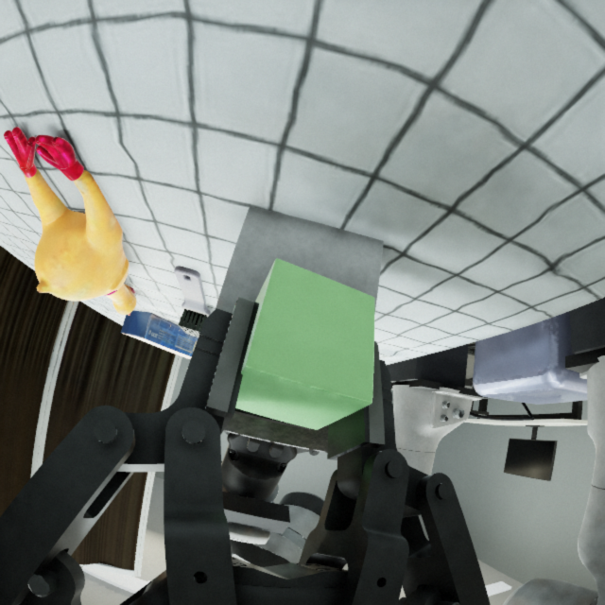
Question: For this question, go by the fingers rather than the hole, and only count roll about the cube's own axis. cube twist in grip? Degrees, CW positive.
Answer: +2°
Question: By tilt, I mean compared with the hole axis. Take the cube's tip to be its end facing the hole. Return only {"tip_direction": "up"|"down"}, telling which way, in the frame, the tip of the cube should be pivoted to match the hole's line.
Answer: {"tip_direction": "up"}
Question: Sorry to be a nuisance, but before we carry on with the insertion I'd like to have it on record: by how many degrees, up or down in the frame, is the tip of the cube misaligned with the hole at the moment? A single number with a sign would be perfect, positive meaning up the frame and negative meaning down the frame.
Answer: -17°
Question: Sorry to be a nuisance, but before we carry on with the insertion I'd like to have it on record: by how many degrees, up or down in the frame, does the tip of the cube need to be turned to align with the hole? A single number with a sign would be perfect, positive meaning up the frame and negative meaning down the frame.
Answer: +17°
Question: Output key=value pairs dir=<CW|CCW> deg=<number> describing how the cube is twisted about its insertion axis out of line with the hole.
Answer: dir=CW deg=2
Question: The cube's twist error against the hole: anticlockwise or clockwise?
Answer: The twist error is clockwise.
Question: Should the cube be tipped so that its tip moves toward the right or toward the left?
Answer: Its tip should move toward the right.
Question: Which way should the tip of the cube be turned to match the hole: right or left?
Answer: Right
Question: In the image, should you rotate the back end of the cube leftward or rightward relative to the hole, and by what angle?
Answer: Leftward, 15°
